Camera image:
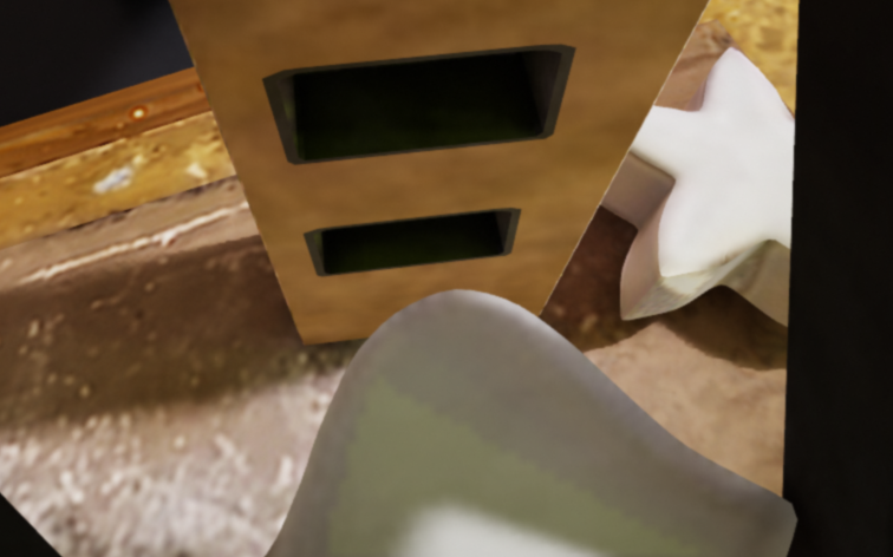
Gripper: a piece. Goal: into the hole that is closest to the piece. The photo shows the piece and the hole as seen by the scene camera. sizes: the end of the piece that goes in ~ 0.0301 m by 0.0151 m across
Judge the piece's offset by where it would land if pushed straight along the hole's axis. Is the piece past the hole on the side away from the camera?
No

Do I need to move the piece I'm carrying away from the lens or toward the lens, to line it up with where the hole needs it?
I need to move it away from the lens.

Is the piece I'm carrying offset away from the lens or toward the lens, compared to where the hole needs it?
It's offset toward the lens.

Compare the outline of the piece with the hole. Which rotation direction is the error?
Counterclockwise

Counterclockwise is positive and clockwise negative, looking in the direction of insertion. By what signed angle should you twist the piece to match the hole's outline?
-15.7°

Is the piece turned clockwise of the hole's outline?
No.
